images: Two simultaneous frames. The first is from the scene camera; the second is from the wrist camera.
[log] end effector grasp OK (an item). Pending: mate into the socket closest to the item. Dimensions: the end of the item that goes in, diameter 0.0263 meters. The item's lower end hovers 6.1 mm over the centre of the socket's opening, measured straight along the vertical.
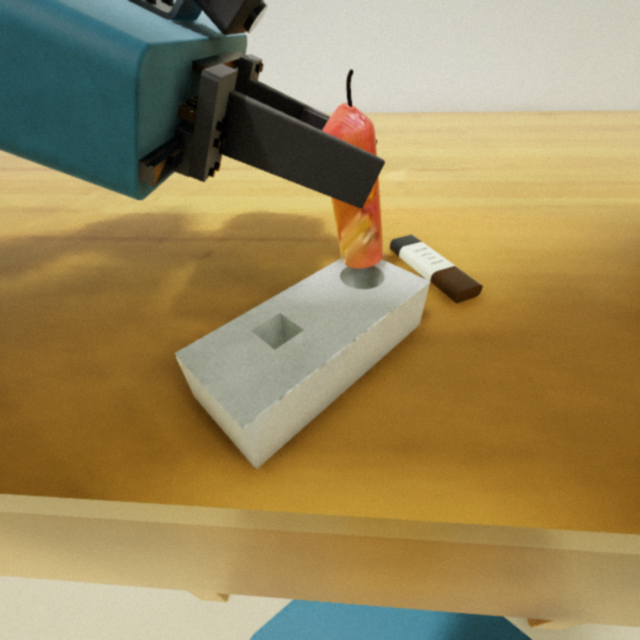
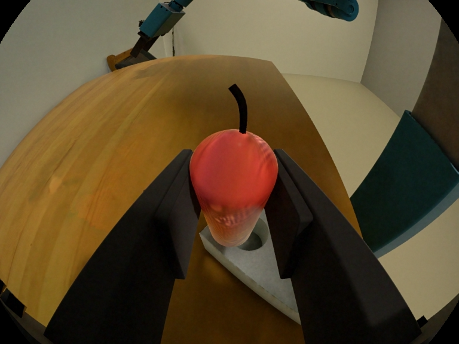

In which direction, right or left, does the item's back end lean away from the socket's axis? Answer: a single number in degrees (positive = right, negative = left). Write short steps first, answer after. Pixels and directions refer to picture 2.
Lower end at (230,227)
50 mm back along its center line: (231,193)
If it were straight, that would be at (230,176)
The difference has a component of 3.0 px right
At about 2.5 px/mm, that's 3.0 / 2.5 = 1.2 mm
Its back end leans asin(1.2 / 50) = 1° that way, so its lower end points left
Final answer: 1
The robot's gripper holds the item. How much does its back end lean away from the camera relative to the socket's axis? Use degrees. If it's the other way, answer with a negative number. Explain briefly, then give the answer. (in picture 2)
Lower end at (230,227)
50 mm back along its center line: (231,193)
If it were straight, that would be at (230,176)
The difference has a component of 16.1 px closer to the camera
At about 1.98 px/mm, that's 16.1 / 1.98 = 8.1 mm
Its back end leans asin(8.1 / 50) = 9° that way, so its lower end points farther from the camera
Final answer: -9
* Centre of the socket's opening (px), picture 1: (362,275)
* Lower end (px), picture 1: (362,256)
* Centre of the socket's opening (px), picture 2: (248,231)
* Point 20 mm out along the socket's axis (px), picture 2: (251,218)
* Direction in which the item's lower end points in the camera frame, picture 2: [0.00, 0.54, 0.84]
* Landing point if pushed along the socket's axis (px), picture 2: (230,231)
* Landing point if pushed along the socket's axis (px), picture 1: (362,265)
